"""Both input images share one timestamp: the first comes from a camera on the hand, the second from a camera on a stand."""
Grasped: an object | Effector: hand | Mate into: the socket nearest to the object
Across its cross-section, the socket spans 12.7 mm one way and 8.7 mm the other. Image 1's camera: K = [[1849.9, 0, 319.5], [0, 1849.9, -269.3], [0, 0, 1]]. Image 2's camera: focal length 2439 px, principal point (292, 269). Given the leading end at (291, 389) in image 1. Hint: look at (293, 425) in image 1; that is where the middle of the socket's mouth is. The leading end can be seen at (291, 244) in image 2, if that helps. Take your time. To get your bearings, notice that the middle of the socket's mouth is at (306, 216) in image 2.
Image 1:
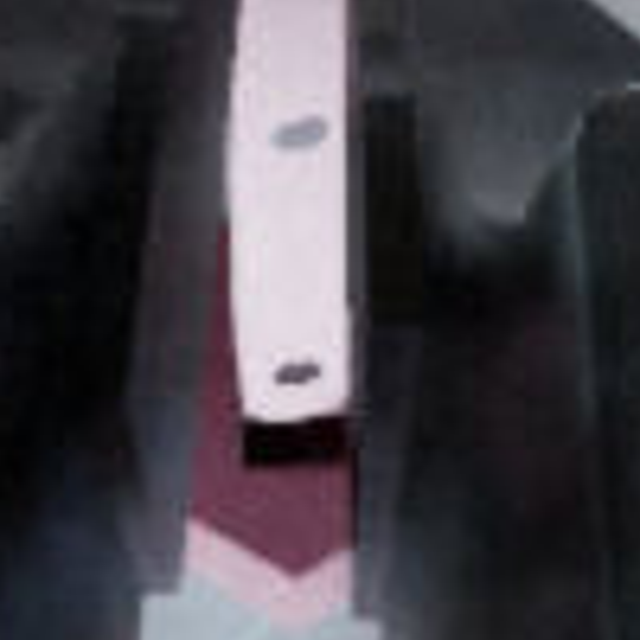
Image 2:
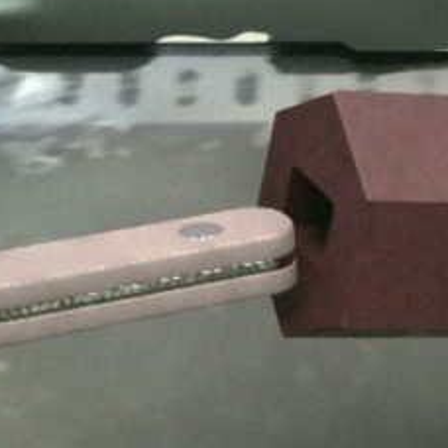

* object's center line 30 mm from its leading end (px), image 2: (52, 287)
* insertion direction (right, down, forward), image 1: [-0.01, 0.56, 0.83]
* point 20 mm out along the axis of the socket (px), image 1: (291, 378)
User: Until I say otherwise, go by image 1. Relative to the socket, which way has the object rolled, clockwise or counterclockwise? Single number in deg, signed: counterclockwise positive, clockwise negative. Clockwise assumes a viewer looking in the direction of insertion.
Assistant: 7
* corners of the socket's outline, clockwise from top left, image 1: (236, 387), (347, 384), (351, 464), (236, 468)
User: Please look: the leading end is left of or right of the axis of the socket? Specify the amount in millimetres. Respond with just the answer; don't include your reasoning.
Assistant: left, 0.2 mm
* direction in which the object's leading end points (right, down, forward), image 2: [0.93, -0.17, 0.33]
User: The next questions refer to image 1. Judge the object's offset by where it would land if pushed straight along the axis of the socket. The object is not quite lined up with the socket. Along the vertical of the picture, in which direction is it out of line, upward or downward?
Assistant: Upward
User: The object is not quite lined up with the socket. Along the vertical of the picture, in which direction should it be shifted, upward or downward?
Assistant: Downward
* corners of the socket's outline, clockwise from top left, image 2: (293, 162), (334, 204), (320, 271), (279, 228)
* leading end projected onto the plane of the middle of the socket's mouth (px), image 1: (291, 392)
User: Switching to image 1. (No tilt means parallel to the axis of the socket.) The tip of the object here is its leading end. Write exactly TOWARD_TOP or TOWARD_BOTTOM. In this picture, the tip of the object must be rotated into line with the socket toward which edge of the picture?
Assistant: TOWARD_TOP
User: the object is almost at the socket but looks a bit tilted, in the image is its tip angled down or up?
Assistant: its tip is angled down.
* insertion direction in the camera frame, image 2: [0.90, 0.01, 0.43]
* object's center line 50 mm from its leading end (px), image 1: (293, 142)
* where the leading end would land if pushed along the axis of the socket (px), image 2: (301, 244)
